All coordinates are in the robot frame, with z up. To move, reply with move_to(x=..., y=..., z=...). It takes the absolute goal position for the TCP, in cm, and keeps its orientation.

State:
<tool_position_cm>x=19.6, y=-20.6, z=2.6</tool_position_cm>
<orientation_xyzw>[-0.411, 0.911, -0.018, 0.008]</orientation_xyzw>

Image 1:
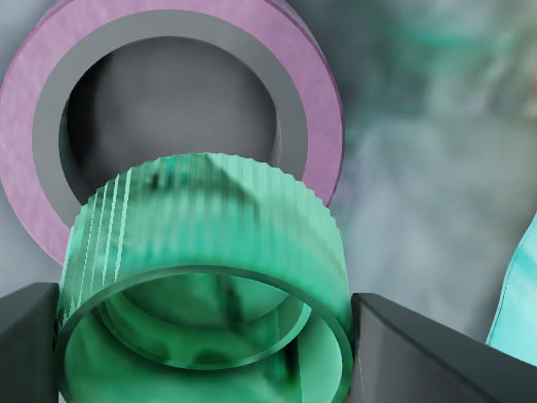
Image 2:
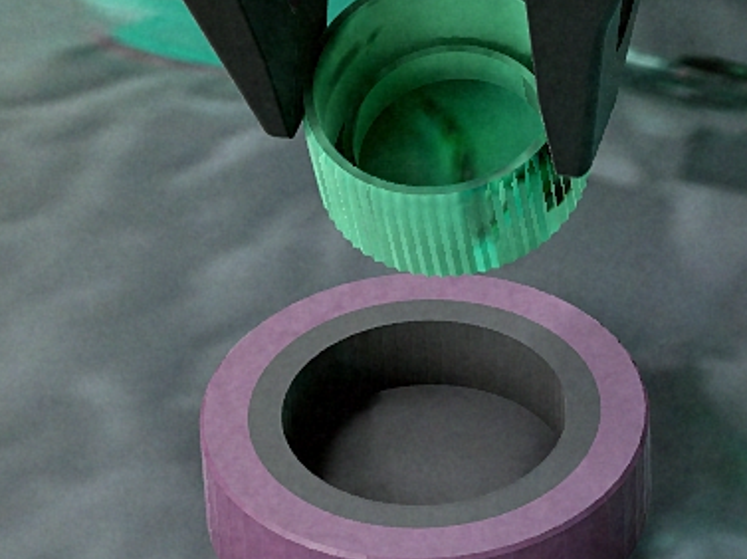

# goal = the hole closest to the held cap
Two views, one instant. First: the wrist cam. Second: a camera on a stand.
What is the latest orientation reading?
[-0.411, 0.911, -0.018, 0.008]
